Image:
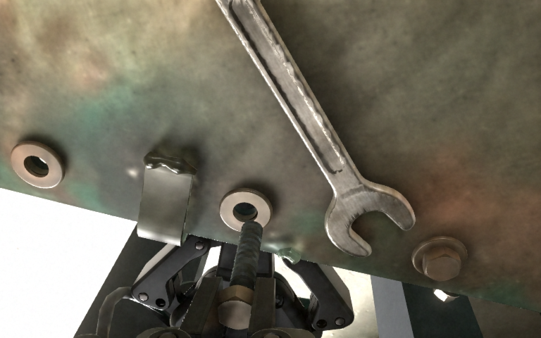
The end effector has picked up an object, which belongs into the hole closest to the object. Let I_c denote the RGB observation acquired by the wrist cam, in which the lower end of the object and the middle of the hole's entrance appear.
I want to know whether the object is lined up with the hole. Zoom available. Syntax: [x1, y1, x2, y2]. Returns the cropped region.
[210, 160, 320, 270]
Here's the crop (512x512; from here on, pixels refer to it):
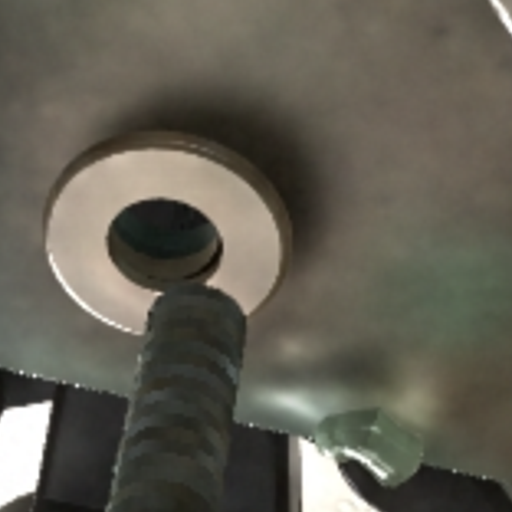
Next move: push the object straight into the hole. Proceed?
Not yet. Move the object 4.4 mm left. Then slide it straight in.
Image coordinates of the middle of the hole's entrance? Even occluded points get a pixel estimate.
(164, 245)
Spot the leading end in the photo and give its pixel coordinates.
(198, 317)
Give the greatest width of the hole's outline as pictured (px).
119 px
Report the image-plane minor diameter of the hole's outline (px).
93 px
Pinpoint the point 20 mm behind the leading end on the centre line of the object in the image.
(170, 469)
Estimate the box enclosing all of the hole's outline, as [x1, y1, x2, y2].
[106, 197, 223, 292]
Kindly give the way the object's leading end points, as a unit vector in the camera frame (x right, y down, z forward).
[0.08, -0.52, 0.85]
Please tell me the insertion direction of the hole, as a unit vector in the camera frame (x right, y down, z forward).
[0.09, -0.51, 0.85]
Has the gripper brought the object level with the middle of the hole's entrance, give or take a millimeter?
No
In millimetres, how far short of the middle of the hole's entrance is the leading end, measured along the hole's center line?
9.0 mm
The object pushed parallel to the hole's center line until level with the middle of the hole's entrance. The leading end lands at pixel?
(210, 258)
